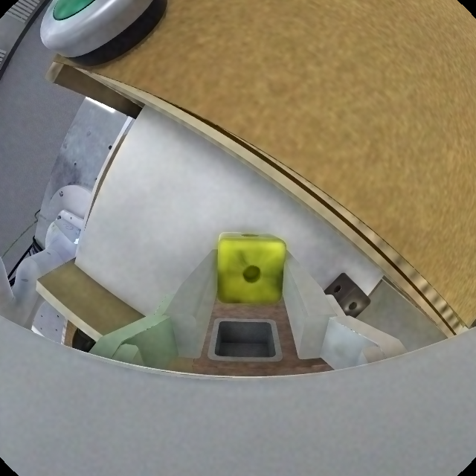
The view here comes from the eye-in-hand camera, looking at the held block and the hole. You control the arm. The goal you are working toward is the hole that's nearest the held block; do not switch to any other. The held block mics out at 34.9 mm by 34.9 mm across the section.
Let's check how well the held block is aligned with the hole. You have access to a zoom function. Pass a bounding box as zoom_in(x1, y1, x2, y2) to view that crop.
zoom_in(130, 210, 330, 410)
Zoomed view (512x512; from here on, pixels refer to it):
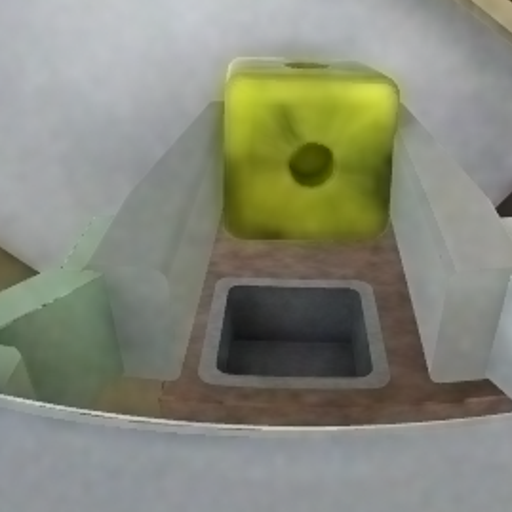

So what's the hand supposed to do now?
Swing the held block's back end 6° toward the camera, pivoting on its leading end. Twist it 5° clockwise, as seen from its back end. Move the held block 3.0 mm toward the camera. Then slide it straight in.

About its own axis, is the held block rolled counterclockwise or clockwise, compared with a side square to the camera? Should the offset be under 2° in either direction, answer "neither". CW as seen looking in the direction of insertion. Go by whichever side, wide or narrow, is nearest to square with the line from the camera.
counterclockwise

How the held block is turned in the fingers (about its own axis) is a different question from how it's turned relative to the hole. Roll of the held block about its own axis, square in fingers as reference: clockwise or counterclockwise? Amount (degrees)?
counterclockwise, 6°
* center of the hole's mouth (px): (294, 327)
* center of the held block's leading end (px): (299, 214)
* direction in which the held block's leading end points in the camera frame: [-0.04, 0.99, 0.14]
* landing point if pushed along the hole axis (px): (293, 320)
